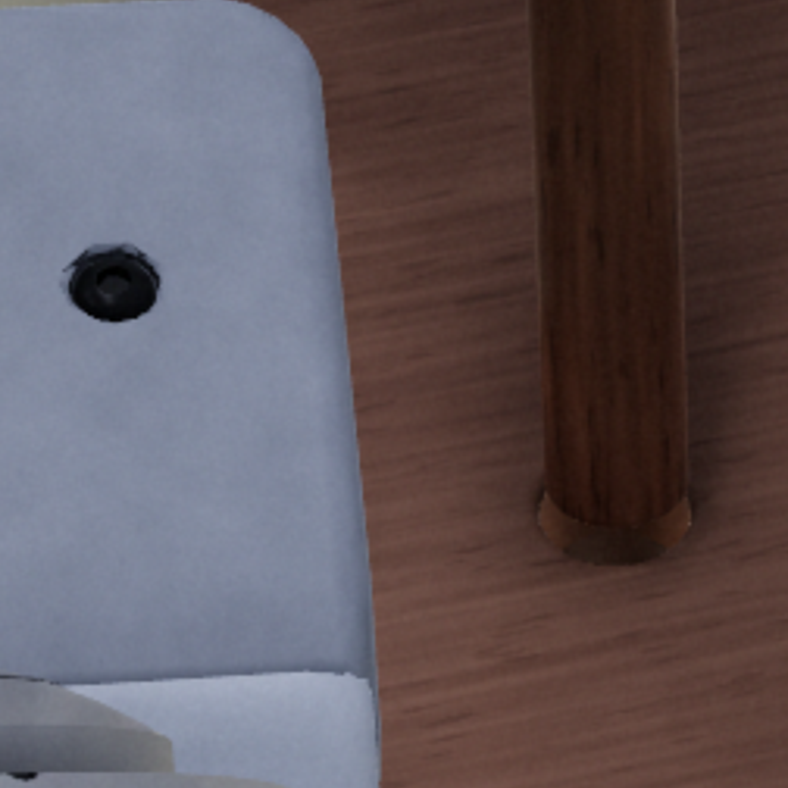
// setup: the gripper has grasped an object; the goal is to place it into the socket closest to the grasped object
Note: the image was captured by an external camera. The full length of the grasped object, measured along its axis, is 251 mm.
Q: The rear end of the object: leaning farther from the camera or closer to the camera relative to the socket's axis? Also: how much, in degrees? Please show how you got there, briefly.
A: Lower end at [617, 488]
30 mm back along its center line: [606, 191]
If it were straight, that would be at [615, 233]
The difference has a component of 46.7 px farther from the camera
At about 8.74 px/mm, that's 46.7 / 8.74 = 5.3 mm
Its rear end leans asin(5.3 / 30) = 10° that way, so its lower end points closer to the camera
Answer: 10° farther
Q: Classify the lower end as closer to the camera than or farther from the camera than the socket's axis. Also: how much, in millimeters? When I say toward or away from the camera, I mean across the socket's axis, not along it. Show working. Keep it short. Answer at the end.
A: Lower end at [617, 488], socket at [615, 506]
Gap along the axis ≈ 3.9 mm
Pushed straight in, it lands at [617, 520]
Its miss has a component of 14.7 px closer to the camera
Scale that way ≈ 8.72 px/mm
Offset = 14.7 / 8.72 = 1.7 mm
Answer: 1.7 mm closer
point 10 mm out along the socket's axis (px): [614, 423]
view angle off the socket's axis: 43°
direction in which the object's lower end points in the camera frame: [0.01, 0.77, 0.64]
